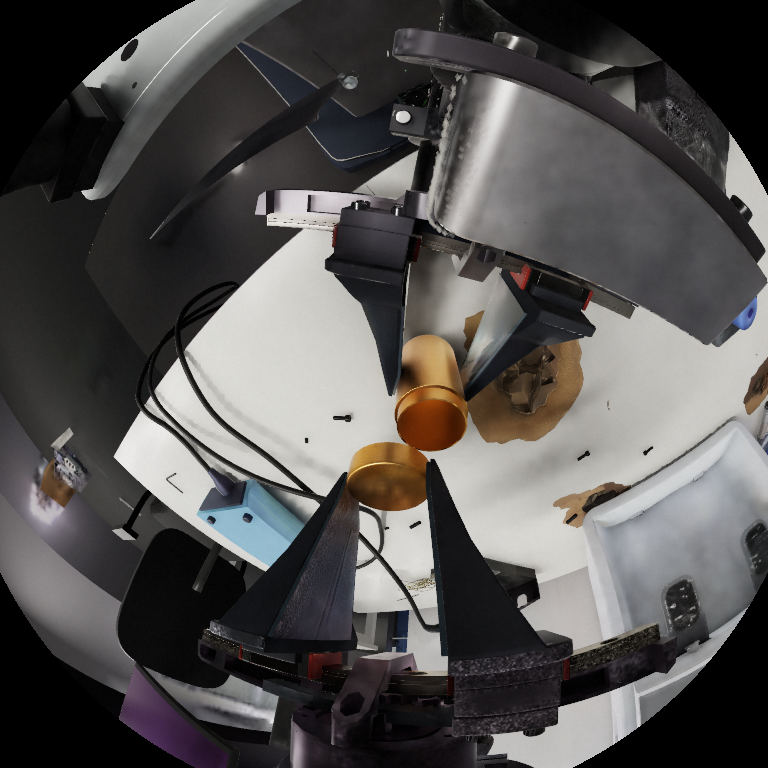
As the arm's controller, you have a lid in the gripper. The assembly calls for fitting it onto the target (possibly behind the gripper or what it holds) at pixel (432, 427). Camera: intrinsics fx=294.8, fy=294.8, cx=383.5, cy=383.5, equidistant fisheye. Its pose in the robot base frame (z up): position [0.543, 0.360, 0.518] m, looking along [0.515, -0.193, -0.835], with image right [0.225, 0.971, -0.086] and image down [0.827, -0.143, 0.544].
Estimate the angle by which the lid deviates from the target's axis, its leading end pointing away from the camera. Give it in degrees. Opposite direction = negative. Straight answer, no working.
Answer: -1

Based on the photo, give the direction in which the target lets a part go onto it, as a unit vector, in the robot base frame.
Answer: [0.00, 0.00, -1.00]
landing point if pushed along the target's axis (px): (392, 442)

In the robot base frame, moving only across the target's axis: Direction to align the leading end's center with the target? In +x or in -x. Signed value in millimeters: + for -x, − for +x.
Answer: 6.4
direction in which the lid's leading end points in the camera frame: [0.09, -0.55, 0.83]

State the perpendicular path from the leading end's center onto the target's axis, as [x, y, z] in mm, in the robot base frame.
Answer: [-6.4, 18.6, 0.0]
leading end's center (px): (390, 470)

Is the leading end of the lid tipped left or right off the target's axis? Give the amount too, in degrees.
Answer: 0°

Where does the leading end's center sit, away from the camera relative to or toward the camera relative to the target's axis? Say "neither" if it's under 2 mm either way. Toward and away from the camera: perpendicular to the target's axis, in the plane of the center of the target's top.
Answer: away
